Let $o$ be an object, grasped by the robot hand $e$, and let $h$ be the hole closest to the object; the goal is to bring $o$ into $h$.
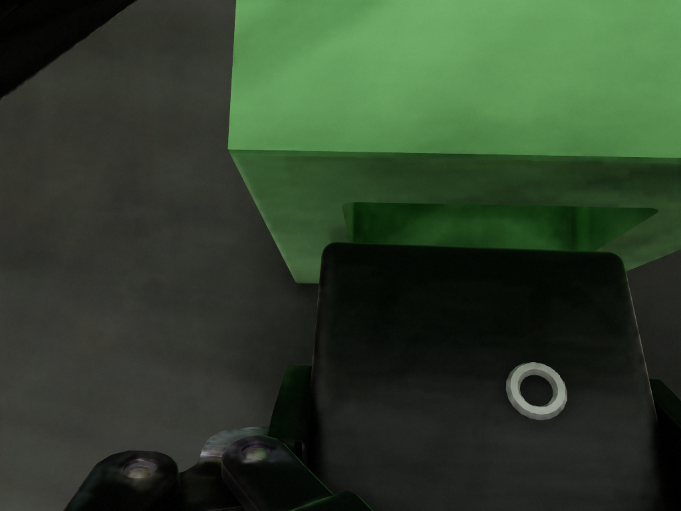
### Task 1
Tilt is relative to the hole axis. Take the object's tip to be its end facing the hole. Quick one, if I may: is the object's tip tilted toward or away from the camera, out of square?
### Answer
Away
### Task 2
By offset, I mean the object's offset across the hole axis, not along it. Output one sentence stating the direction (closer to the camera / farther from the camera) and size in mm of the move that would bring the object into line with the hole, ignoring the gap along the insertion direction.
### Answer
Move it 4 mm closer to the camera.
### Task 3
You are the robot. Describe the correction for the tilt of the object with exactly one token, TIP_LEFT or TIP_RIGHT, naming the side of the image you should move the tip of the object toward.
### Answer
TIP_RIGHT
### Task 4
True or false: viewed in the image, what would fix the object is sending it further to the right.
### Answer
True
